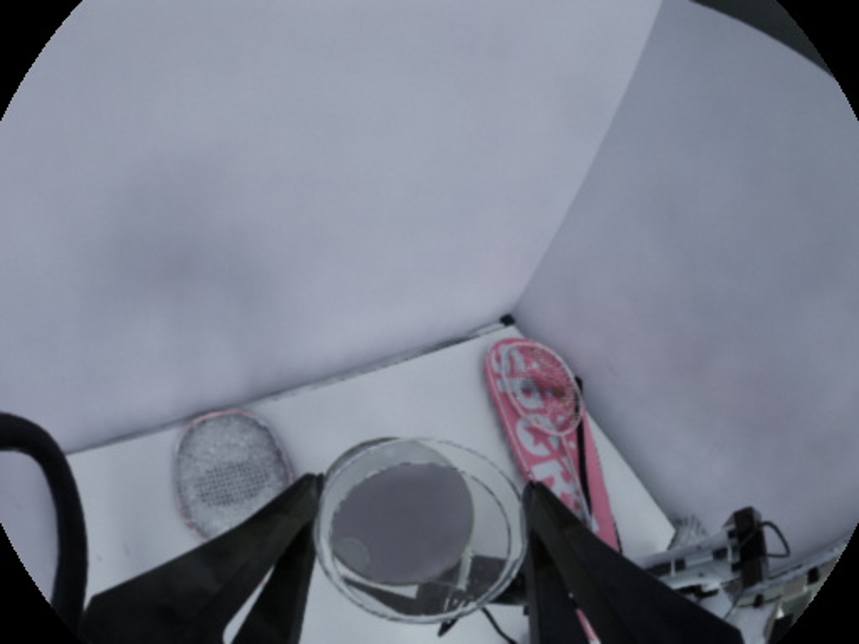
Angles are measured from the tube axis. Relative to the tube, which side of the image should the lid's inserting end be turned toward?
Left
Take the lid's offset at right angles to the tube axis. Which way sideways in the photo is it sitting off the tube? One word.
right
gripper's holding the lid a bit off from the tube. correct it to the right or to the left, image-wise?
to the left
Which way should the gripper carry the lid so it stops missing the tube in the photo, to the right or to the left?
It should carry it to the left.
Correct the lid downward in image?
No
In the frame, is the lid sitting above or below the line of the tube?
Below
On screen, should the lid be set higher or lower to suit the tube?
higher
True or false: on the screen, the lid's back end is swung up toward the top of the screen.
True
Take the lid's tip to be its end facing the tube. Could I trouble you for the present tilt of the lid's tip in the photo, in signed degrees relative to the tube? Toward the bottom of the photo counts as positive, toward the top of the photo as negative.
+12.4°
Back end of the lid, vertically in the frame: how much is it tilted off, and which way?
12.4°, up
